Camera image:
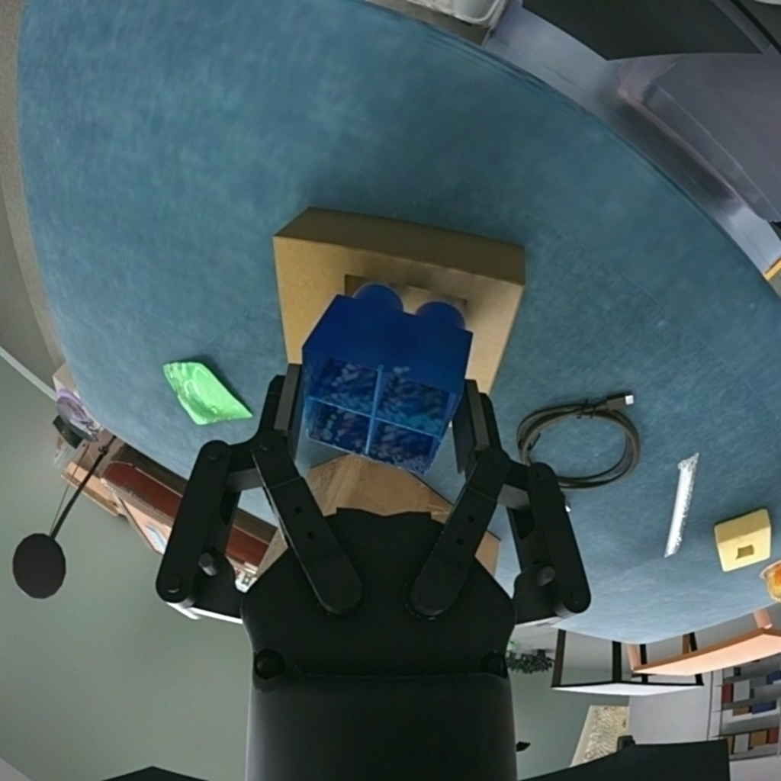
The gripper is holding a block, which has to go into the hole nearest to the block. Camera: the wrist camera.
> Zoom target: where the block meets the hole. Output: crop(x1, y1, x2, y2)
crop(250, 160, 550, 460)
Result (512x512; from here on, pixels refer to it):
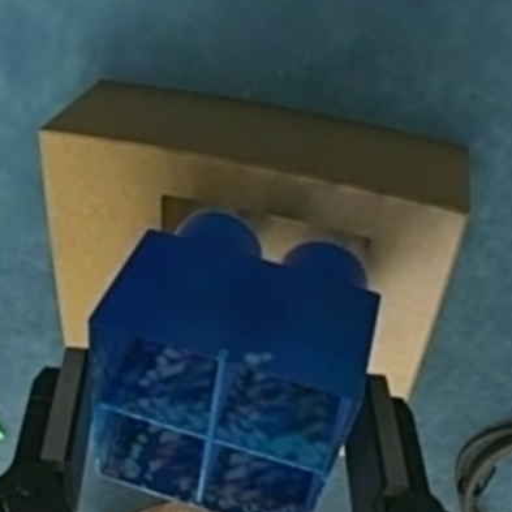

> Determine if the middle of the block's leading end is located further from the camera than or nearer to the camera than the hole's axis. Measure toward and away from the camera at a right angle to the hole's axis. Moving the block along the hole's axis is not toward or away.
Nearer

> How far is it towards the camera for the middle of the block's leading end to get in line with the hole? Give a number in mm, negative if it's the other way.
-11.9

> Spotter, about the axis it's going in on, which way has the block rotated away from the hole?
Clockwise

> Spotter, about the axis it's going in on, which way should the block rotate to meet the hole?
Counterclockwise

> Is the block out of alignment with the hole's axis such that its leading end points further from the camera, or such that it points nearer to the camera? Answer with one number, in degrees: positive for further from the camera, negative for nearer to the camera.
-1

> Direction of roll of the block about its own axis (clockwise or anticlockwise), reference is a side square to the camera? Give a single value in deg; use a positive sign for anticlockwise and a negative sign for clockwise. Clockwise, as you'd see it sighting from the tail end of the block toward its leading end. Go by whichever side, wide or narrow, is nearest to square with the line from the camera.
7

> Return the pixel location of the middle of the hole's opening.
[254, 298]

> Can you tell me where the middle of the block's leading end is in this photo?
[263, 299]

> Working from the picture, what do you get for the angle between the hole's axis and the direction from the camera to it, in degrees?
40

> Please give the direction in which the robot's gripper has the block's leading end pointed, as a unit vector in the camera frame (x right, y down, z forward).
[0.27, -0.71, 0.65]

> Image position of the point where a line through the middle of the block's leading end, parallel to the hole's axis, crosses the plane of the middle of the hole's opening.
[273, 276]

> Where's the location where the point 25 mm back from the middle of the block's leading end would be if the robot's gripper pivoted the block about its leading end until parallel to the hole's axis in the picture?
[242, 351]
